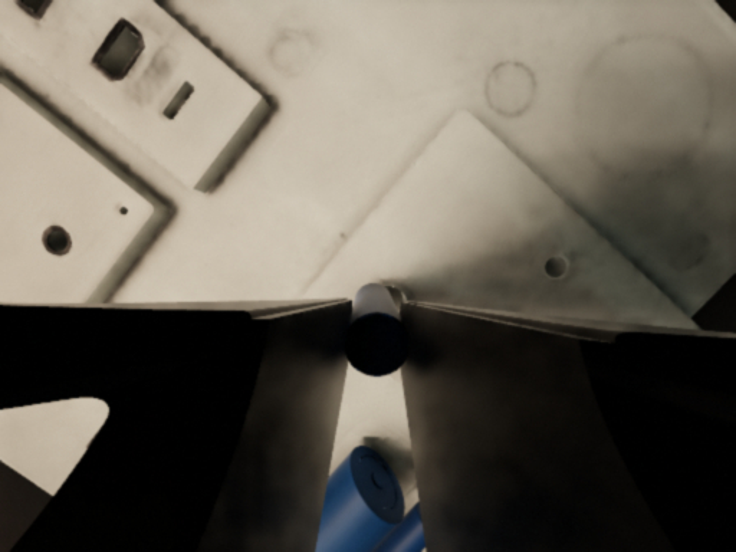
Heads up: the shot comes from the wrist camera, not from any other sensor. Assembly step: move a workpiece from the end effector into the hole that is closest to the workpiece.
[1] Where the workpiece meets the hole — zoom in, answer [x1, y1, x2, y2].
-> [310, 210, 460, 360]
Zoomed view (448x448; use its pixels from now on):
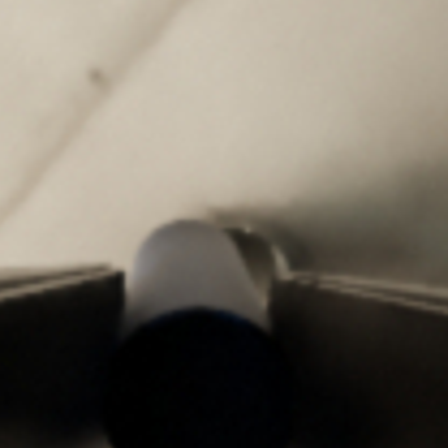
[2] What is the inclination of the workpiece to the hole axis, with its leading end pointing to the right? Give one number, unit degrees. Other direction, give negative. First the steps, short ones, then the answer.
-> Leading end at [187, 273]
30 mm back along its center line: [193, 335]
If it were straight, that would be at [195, 331]
The difference has a component of 2.8 px to the left
At about 9.77 px/mm, that's 2.8 / 9.77 = 0.3 mm
Its rear end leans asin(0.3 / 30) = 1° that way, so its leading end points to the right
So: 1
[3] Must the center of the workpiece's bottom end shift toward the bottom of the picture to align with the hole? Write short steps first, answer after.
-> Leading end at [187, 273], hole at [231, 287]
Gap along the axis ≈ 1.2 mm
Pushed straight in, it lands at [187, 271]
Its miss has a component of 16.5 px toward the top of the picture
Scale that way ≈ 6.85 px/mm
Offset = 16.5 / 6.85 = 2.4 mm
So: Yes
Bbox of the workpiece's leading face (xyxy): [132, 218, 242, 326]
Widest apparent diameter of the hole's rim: 120 px
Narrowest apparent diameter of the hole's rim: 117 px
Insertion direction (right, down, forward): [-0.01, -0.10, 0.99]
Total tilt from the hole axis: 1°
